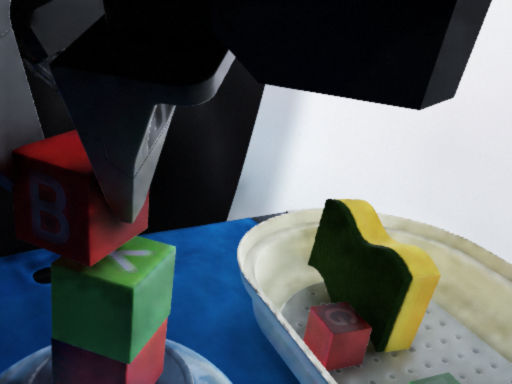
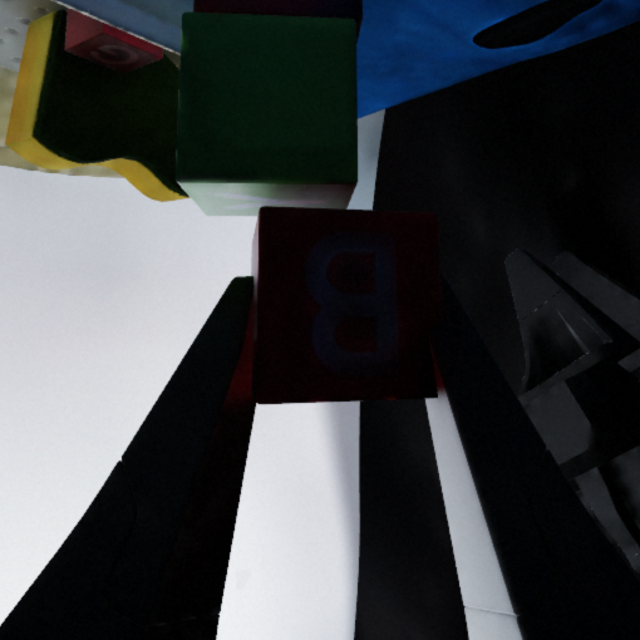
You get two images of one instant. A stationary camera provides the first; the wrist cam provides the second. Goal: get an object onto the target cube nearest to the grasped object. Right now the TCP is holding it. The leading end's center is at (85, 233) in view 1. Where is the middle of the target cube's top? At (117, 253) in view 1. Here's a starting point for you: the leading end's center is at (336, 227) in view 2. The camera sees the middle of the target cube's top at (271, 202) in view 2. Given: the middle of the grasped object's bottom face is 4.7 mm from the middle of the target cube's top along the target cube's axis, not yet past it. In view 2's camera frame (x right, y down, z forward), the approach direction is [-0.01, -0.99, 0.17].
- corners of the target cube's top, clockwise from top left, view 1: (49, 262), (103, 225), (177, 245), (134, 288)
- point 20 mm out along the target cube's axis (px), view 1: (119, 198)
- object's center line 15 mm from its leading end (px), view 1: (84, 192)
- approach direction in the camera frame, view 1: [-0.14, 0.92, 0.37]
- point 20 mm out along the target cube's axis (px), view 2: (270, 312)
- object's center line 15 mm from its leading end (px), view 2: (336, 309)
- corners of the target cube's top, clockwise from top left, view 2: (172, 181), (358, 184), (345, 217), (203, 216)
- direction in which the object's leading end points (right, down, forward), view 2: [-0.02, -0.98, 0.21]
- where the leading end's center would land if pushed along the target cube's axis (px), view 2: (335, 202)
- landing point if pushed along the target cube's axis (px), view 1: (84, 245)
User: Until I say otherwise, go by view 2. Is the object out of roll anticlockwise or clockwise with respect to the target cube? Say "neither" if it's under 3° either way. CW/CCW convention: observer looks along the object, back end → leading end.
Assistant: clockwise
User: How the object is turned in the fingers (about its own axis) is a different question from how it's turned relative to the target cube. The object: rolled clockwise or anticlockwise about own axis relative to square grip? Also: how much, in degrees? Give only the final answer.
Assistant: 12° clockwise
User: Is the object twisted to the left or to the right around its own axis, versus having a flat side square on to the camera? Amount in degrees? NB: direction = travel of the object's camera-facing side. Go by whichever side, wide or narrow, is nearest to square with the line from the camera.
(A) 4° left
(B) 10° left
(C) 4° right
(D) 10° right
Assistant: D
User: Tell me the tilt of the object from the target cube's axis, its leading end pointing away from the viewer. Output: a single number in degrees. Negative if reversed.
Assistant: 2
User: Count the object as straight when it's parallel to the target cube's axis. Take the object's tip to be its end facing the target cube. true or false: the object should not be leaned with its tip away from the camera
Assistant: true
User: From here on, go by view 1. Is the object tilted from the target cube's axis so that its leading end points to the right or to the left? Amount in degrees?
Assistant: 1° right
